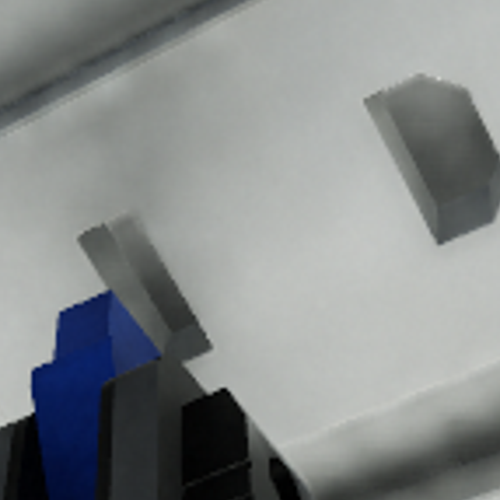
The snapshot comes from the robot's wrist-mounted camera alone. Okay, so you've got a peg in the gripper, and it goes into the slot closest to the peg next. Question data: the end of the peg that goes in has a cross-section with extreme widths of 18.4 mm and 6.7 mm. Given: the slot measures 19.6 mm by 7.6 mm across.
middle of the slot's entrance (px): (145, 293)
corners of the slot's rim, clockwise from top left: (74, 236), (131, 209), (214, 349), (158, 373)
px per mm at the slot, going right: 8.7
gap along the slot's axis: 10 mm
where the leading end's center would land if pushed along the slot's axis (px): (143, 315)
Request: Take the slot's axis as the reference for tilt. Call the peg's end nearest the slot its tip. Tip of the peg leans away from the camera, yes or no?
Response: No
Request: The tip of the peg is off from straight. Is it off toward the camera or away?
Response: toward
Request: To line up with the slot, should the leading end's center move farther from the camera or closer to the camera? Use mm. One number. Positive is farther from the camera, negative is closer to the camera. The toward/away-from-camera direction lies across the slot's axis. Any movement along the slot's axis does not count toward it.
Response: -3
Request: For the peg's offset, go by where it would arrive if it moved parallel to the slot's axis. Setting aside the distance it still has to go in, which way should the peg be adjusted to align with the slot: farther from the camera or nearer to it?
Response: Nearer
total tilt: 16 deg
